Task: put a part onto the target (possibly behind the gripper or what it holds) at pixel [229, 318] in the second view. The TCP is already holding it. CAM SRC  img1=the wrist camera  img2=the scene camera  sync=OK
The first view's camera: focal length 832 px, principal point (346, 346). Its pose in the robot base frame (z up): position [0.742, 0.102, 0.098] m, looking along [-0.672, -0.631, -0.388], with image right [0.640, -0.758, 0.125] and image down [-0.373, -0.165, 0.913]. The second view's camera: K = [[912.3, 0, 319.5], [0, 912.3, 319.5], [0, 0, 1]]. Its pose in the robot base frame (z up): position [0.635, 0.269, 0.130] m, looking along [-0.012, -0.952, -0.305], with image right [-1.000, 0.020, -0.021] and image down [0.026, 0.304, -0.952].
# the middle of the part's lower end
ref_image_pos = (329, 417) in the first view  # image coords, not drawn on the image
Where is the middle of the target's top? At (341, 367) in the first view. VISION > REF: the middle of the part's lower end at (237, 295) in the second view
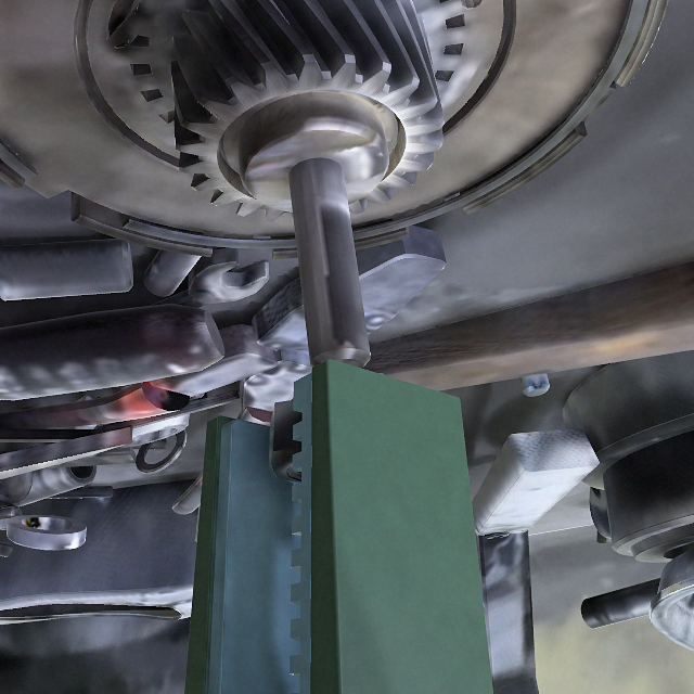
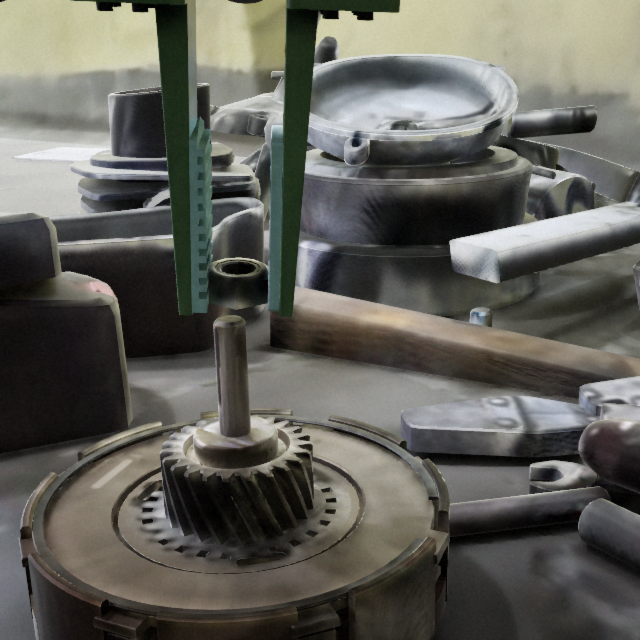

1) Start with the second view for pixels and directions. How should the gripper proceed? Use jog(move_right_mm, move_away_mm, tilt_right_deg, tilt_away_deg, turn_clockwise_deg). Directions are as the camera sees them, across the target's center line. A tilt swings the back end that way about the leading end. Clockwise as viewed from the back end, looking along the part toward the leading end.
jog(-2.7, 1.2, -3, 7, 0)
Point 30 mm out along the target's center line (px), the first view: (368, 573)
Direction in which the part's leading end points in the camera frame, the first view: [0.00, -0.91, 0.42]
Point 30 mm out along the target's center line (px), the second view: (223, 213)
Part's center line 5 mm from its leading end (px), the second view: (237, 279)
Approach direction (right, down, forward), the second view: [0.02, 0.95, 0.30]
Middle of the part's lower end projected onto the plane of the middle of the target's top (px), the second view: (238, 319)
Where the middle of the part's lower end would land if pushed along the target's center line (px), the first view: (324, 373)
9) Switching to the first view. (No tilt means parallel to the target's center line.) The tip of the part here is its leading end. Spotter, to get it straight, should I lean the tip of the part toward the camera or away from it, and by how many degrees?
Toward the camera, 2°
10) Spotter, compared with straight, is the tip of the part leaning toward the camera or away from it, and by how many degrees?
Away from the camera, 2°
